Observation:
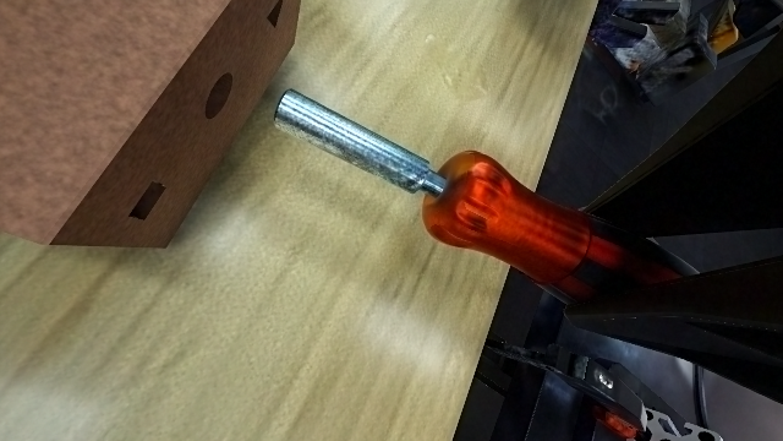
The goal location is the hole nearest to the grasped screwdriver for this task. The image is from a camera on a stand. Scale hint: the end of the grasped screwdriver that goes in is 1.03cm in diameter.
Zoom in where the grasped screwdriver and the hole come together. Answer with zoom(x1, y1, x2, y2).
zoom(120, 10, 420, 310)
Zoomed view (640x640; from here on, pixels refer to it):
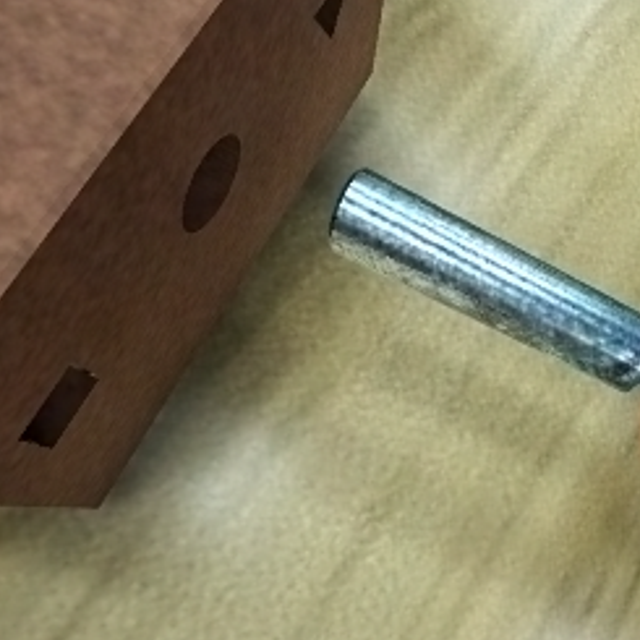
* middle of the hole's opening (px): x=212, y=184
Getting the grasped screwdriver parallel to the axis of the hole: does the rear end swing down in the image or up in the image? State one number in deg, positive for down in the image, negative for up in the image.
4.0
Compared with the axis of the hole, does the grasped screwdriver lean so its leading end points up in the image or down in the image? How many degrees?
down, 4.0°
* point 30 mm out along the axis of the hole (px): x=465, y=328
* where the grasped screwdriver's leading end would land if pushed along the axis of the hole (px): x=243, y=146
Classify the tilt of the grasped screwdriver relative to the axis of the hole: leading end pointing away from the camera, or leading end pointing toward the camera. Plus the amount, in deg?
away, 4.9°
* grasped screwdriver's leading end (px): x=346, y=208
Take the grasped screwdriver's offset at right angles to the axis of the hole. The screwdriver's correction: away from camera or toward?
Toward the camera.
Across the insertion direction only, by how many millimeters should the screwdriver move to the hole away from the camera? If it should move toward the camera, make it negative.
-4 mm
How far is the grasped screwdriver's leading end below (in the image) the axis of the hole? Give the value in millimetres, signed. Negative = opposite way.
-5
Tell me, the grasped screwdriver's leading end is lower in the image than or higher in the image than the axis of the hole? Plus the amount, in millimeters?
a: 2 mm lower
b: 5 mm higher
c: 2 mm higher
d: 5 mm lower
b
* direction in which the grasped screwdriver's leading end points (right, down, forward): [-0.88, -0.40, -0.24]
